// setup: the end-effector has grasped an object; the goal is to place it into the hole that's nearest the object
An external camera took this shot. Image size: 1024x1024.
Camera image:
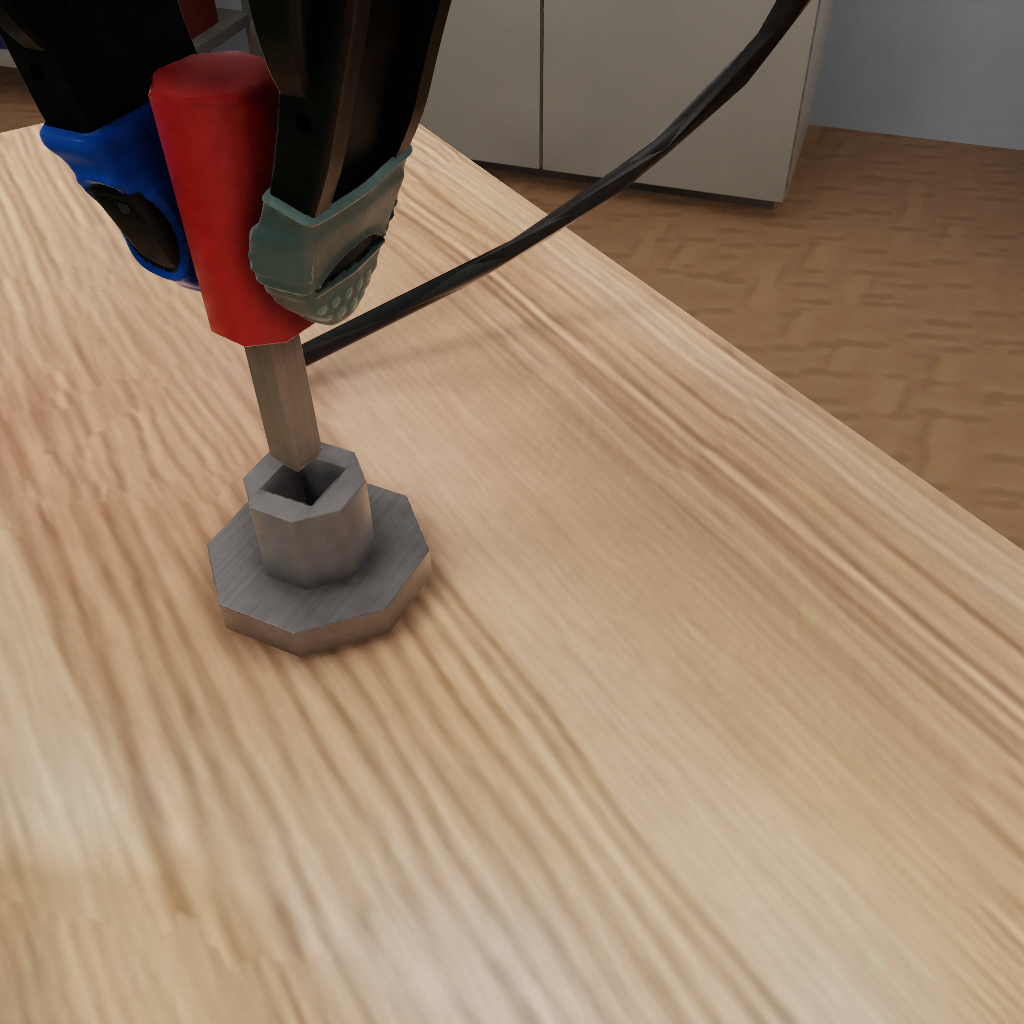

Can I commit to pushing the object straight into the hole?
Not yet. Twist the object 10.6° anticlockwise, as seen from its top. Then push it straight in.
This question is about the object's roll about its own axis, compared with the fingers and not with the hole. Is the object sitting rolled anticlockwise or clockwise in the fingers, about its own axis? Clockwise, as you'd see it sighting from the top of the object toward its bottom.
clockwise
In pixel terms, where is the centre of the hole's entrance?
[304, 478]
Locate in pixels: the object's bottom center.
[298, 459]
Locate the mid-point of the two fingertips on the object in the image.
[266, 293]
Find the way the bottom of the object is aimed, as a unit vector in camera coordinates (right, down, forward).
[0.03, 0.72, 0.69]
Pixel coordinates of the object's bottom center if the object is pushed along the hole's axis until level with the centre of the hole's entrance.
[302, 478]
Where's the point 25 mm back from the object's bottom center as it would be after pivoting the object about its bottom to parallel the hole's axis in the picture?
[277, 358]
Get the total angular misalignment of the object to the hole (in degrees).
0.9°
